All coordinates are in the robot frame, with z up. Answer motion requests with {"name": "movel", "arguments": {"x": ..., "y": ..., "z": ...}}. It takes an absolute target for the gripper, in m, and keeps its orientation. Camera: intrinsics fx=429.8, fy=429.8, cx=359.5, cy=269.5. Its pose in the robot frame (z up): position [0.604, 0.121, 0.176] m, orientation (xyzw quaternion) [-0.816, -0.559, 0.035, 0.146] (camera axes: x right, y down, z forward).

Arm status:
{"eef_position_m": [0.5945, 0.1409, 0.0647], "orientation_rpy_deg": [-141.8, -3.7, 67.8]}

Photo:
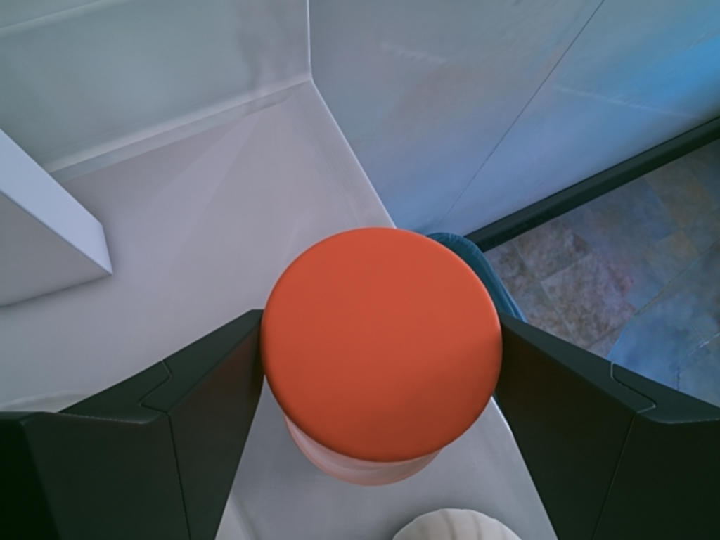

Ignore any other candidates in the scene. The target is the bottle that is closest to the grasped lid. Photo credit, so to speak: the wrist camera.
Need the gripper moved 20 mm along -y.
{"name": "movel", "arguments": {"x": 0.5945, "y": 0.1209, "z": 0.0647}}
